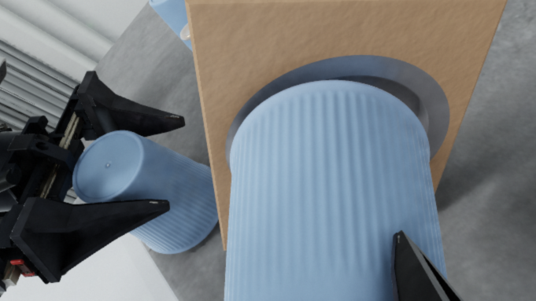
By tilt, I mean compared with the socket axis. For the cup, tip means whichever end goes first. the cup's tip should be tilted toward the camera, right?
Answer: yes
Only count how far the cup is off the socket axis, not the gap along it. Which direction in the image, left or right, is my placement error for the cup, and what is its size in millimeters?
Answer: Left, 7 mm
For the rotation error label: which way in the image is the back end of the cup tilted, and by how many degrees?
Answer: Left, 6°
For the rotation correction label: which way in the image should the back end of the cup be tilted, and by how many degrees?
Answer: Right, 6°
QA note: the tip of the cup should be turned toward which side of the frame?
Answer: Left
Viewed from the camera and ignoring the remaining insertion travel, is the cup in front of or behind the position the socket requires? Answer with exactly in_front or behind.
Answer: in_front
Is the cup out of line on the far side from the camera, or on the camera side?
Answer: On the camera side, 14 mm.
